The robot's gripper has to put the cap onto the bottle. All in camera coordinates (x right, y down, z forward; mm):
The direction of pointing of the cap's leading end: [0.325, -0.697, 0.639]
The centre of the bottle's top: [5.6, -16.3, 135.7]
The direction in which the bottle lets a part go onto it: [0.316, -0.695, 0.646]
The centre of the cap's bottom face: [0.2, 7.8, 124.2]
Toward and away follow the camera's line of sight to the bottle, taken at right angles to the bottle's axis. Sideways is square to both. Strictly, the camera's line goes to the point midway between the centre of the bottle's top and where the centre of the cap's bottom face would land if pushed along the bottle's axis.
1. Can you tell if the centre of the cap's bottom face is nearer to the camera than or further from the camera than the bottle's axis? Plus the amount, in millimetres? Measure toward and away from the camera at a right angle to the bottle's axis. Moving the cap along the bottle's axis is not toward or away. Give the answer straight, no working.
Further, 6.9 mm

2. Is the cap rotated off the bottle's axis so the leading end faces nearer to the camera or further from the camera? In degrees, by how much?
Nearer, 1 degree

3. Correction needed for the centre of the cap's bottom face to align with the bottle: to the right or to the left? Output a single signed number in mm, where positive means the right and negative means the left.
-5.0

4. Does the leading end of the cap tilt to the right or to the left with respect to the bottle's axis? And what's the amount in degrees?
0 degrees
